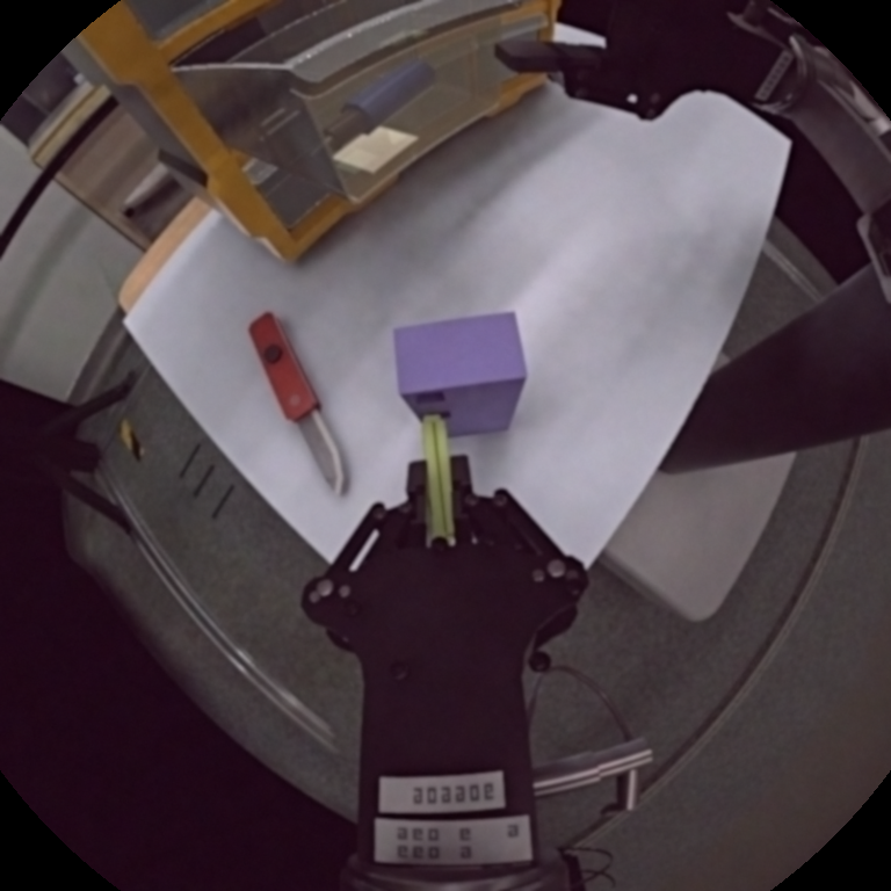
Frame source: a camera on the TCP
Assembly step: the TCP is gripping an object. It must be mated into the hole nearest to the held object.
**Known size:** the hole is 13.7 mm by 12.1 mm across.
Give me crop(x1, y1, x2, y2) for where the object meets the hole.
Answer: crop(360, 350, 520, 510)
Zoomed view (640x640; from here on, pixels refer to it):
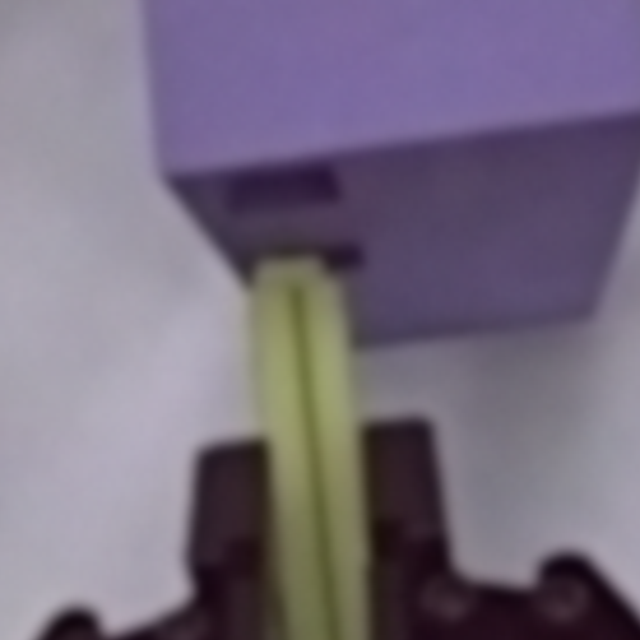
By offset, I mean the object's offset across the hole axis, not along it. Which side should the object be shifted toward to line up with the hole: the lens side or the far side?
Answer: the far side
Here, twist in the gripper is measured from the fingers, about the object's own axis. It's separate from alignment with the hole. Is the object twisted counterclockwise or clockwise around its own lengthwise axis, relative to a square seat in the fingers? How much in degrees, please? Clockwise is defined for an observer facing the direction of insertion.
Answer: 12° clockwise
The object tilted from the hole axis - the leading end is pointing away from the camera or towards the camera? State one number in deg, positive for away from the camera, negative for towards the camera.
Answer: 3
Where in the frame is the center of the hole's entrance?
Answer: [314, 261]
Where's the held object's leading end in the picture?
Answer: [286, 270]
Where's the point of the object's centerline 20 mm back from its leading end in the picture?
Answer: [305, 441]
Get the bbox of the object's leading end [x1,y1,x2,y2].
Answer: [253, 255, 322, 284]
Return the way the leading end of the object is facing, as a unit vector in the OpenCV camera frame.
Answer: [-0.11, -0.97, 0.22]
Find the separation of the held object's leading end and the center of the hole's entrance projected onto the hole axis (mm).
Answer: 2.7
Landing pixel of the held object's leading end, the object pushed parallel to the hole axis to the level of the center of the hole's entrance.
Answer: [284, 247]
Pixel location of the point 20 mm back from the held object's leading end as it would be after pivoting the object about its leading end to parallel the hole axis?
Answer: [306, 443]
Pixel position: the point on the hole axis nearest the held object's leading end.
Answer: [316, 283]
